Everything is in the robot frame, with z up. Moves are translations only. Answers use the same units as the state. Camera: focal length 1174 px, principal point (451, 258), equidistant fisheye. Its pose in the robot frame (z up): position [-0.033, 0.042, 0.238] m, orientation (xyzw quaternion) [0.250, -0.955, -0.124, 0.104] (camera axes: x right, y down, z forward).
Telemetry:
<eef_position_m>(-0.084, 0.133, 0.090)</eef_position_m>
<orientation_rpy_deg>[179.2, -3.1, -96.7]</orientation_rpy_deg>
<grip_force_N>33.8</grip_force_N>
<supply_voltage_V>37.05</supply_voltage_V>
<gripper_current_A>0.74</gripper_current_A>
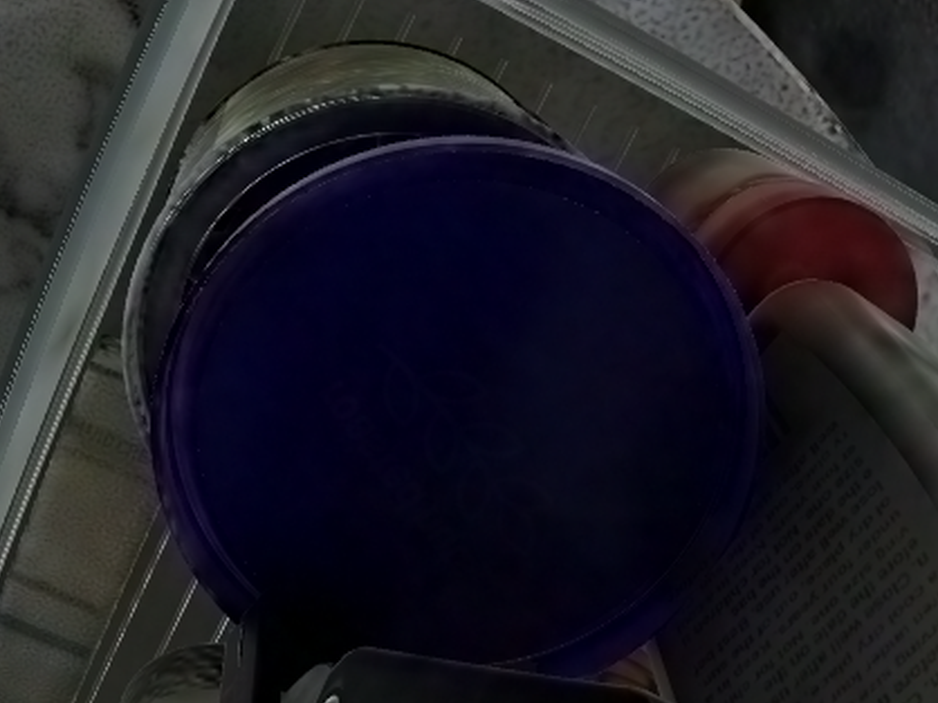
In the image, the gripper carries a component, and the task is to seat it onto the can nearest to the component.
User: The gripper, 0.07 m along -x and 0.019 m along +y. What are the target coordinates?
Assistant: (-0.154, 0.152, 0.090)
